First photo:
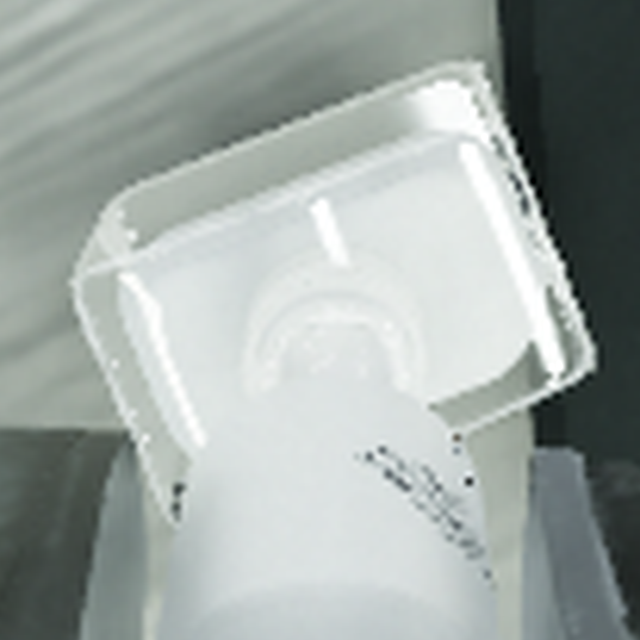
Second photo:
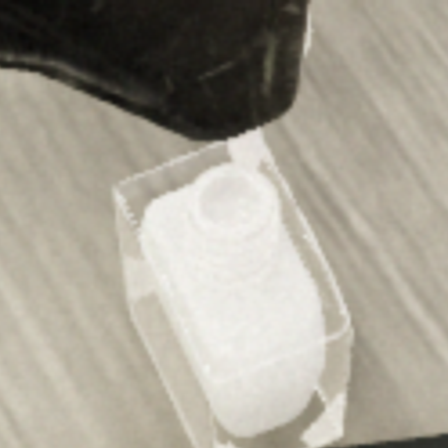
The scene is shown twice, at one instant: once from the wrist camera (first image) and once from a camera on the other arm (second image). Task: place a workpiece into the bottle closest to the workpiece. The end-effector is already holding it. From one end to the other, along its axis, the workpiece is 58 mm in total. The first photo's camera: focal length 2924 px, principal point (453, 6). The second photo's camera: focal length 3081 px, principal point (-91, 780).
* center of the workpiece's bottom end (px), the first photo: (335, 374)
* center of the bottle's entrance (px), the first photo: (335, 376)
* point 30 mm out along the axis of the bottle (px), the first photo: (338, 519)
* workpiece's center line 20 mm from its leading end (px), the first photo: (333, 477)
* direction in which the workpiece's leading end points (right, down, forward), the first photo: [-0.03, -0.15, 0.99]
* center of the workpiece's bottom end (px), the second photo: (246, 166)
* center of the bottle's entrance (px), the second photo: (230, 199)
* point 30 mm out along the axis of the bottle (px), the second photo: (227, 60)
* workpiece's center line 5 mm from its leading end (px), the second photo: (245, 143)
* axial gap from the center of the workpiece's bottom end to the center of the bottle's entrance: 7.2 mm
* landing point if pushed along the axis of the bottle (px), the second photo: (247, 198)
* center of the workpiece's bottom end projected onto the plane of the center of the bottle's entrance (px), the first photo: (335, 346)
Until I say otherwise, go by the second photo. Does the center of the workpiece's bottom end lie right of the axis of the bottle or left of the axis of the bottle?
right
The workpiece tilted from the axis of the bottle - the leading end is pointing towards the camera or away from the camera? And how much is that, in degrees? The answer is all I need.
0.7° towards
